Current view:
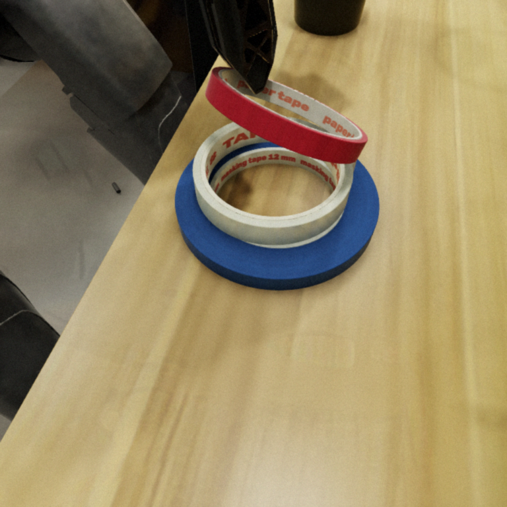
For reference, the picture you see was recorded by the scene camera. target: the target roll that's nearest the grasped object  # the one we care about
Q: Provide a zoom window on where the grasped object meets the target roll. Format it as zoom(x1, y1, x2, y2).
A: zoom(120, 10, 420, 310)
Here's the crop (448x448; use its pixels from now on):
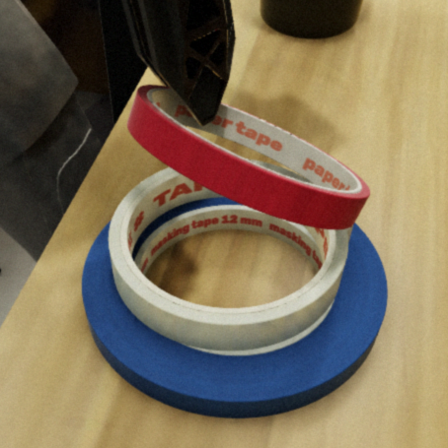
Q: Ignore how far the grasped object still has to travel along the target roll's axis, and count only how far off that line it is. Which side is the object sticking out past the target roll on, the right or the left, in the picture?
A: right
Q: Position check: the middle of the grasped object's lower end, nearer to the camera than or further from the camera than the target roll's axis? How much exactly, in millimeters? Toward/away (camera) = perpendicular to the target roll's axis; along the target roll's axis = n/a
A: Further, 5.8 mm
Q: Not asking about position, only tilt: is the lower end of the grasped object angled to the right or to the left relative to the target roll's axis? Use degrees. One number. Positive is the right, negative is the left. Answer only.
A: -20
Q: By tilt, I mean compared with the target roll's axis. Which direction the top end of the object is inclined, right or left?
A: It is inclined to the right.
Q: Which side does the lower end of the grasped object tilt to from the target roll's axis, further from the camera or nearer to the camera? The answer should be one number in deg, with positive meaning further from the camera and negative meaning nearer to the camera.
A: -23
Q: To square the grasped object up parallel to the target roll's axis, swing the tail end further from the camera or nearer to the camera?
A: Nearer
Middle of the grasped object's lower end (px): [243, 169]
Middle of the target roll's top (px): [231, 230]
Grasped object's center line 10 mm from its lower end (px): [255, 142]
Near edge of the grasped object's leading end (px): [261, 213]
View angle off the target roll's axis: 48°
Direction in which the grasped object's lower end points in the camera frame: [-0.37, 0.78, 0.50]
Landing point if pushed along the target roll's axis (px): [240, 220]
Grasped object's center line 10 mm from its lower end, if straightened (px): [245, 144]
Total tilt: 30°
